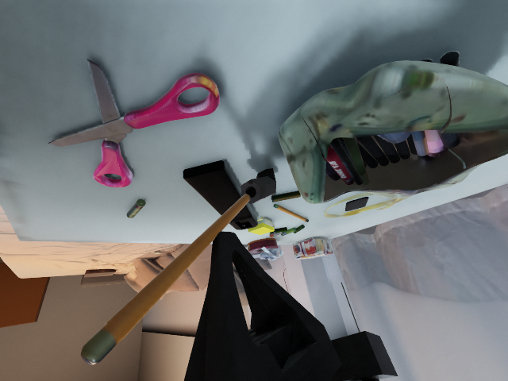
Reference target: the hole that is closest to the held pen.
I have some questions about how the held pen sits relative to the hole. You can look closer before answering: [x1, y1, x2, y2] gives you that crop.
[190, 140, 290, 240]
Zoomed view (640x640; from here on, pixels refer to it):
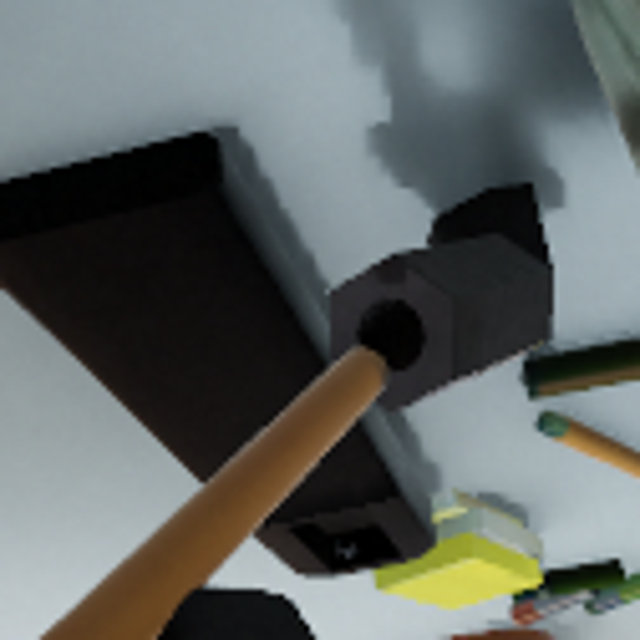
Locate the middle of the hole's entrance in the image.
[390, 335]
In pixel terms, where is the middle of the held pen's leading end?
[366, 369]
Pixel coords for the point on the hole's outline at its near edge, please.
[422, 324]
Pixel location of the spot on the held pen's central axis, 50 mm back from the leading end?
[212, 525]
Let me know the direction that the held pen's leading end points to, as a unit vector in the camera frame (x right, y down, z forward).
[0.30, -0.30, 0.91]
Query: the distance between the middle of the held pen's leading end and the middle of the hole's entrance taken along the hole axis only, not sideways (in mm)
11 mm
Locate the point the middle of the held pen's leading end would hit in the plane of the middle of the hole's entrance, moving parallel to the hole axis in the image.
[400, 357]
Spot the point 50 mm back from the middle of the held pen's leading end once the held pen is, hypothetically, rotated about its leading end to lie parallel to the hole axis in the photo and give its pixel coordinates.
[144, 447]
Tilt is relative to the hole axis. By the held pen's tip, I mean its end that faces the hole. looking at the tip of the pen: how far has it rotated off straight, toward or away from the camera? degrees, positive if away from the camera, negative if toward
+5°
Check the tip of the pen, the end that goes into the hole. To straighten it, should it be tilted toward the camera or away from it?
Toward the camera
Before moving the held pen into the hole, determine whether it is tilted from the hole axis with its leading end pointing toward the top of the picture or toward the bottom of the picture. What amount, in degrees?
Up, 12°
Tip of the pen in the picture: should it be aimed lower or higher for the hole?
lower
